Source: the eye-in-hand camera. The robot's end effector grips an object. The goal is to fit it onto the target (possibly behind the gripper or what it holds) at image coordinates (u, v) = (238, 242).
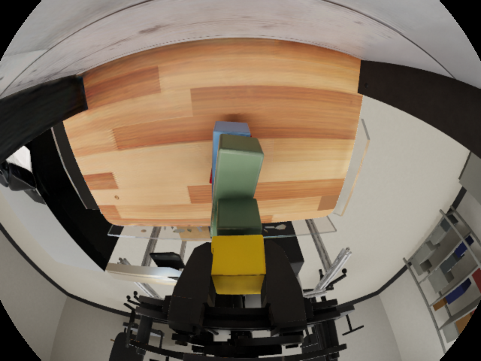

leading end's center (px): (239, 248)
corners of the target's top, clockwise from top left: (216, 228), (262, 227), (257, 253), (218, 254)
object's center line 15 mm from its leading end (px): (238, 269)
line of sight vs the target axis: 54 deg
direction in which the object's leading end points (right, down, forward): [0.01, -0.57, 0.82]
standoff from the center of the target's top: 6 mm
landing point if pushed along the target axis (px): (238, 240)
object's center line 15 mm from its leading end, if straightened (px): (240, 269)
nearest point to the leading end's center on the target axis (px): (239, 250)

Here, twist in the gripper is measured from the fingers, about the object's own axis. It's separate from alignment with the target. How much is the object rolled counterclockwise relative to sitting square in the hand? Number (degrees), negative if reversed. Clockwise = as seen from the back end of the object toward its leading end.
+4

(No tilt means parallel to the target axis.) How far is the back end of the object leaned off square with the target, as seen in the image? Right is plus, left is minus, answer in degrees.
-4°

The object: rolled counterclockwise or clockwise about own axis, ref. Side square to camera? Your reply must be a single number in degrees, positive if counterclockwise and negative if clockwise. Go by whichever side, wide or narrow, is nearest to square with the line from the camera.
+5

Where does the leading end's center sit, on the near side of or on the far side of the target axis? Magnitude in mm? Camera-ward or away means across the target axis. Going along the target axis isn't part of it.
2 mm to the near side

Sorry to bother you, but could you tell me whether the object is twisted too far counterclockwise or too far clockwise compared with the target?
Counterclockwise
